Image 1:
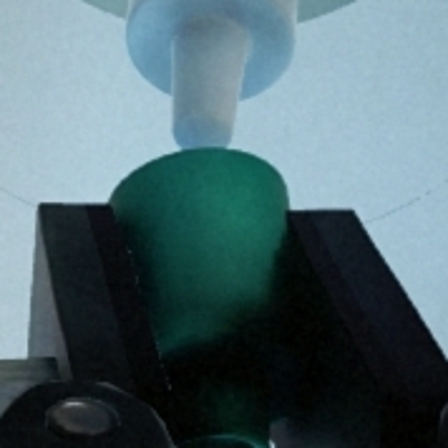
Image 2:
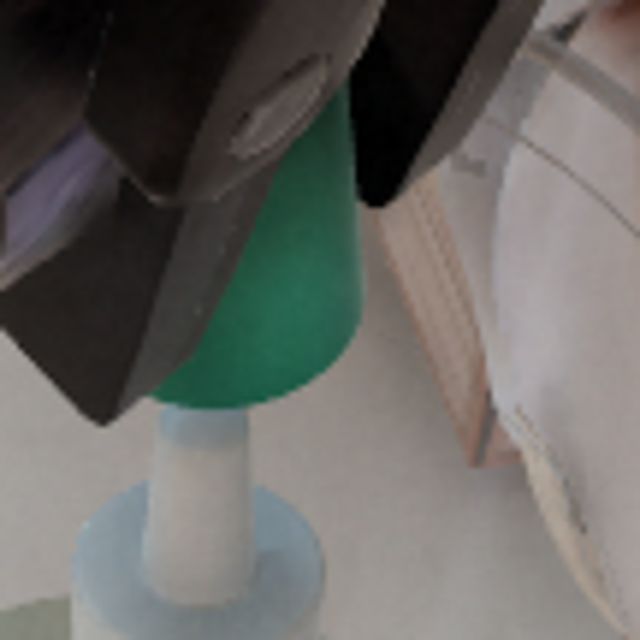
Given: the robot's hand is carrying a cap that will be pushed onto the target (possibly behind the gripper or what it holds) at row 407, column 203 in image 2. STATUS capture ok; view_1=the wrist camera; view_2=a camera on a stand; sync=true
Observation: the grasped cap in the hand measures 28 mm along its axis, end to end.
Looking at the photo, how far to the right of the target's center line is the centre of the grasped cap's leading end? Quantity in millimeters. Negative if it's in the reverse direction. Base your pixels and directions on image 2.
1.4
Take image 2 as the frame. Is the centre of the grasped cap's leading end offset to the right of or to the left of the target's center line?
Right
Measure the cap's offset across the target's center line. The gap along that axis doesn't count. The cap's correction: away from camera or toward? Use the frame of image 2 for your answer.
Away from the camera.
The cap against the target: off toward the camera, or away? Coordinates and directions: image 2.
toward the camera
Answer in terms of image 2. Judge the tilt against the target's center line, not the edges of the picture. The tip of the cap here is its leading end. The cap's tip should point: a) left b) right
a
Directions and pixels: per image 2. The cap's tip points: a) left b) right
b
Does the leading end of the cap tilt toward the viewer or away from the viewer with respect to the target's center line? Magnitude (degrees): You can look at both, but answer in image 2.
Toward, 1°
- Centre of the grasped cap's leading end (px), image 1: (194, 199)
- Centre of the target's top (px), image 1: (201, 144)
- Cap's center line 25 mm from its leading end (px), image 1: (210, 435)
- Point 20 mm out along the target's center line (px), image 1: (192, 293)
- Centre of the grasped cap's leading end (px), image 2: (229, 310)
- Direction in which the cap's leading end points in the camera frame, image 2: [0.09, 0.58, 0.81]
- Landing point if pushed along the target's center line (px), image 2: (225, 416)
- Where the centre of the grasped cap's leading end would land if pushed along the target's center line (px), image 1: (198, 132)
